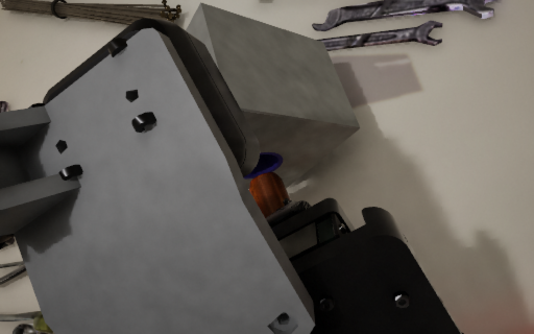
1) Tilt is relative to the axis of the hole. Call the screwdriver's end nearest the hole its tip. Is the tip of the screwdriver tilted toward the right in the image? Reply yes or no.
no
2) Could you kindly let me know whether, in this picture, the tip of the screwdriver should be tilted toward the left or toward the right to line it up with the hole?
The tip should be tilted toward the right.
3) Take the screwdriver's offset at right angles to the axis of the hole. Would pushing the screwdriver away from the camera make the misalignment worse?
Yes
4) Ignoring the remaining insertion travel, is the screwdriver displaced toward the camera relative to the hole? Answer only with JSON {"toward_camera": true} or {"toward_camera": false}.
{"toward_camera": false}
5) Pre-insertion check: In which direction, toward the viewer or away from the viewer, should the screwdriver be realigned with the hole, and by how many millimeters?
Toward the viewer, 4.2 mm
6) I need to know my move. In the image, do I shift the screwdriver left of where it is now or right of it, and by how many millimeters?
Left of it, 1.2 mm
